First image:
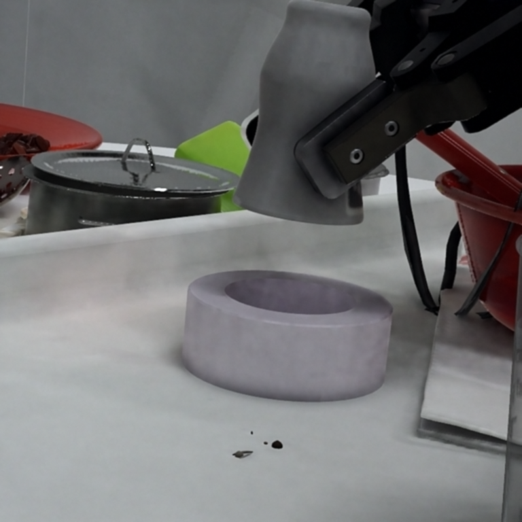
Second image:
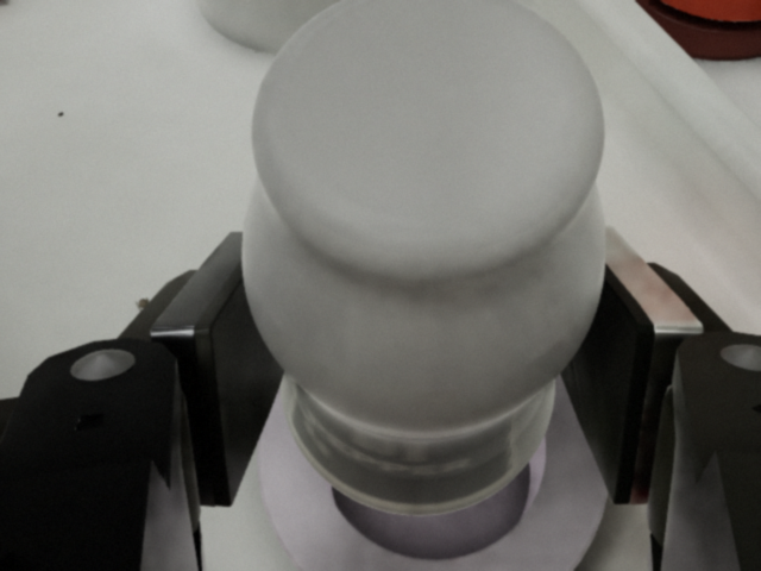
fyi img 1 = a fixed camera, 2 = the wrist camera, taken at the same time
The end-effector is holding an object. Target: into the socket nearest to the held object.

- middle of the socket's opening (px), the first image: (290, 295)
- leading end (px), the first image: (297, 211)
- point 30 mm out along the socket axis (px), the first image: (299, 210)
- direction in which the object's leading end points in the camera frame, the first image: [-0.15, 0.97, 0.19]
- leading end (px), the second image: (416, 374)
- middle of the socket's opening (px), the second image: (431, 439)
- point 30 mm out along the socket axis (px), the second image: (434, 387)
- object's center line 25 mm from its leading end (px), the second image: (418, 317)
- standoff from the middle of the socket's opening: 30.5 mm
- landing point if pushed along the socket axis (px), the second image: (416, 429)
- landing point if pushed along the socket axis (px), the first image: (288, 298)

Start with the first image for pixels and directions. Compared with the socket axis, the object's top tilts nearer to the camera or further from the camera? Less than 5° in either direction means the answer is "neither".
neither

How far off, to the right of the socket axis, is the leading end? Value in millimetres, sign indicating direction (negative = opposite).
-0.7

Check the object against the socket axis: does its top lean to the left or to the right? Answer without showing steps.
right

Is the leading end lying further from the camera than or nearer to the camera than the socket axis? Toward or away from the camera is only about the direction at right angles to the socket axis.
nearer

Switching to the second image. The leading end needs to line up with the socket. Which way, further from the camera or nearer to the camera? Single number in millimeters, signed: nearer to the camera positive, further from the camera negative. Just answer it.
1.9
